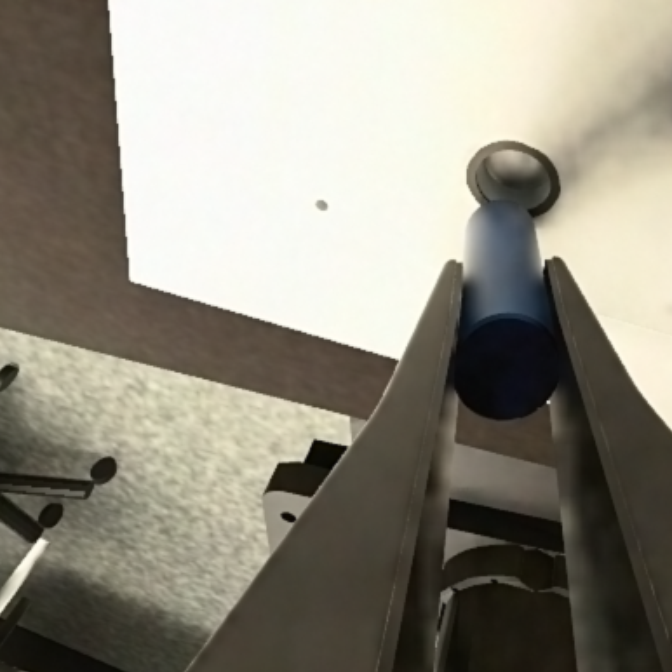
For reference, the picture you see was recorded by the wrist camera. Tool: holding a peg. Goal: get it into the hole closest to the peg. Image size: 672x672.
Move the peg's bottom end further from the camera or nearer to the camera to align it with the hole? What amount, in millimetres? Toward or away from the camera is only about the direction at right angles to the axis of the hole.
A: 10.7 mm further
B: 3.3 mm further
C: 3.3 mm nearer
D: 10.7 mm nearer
D
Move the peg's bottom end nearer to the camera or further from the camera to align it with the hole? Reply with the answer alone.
nearer
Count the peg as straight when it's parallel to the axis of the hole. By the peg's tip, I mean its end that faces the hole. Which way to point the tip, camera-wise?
Toward the camera.
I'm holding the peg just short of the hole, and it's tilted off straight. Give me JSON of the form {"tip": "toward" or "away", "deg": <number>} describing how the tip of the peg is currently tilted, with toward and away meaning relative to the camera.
{"tip": "away", "deg": 23.5}
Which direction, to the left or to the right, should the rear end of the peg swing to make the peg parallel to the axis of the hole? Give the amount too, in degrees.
6.9° left
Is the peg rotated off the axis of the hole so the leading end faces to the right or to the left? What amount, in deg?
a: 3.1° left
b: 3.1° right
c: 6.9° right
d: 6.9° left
d
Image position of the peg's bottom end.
(500, 233)
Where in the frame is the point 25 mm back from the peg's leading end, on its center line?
(502, 286)
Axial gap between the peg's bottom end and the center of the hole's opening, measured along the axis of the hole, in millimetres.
5.0 mm
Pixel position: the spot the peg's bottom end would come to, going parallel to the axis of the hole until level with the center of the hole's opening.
(504, 218)
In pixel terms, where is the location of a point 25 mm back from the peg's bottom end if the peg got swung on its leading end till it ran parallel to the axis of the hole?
(473, 327)
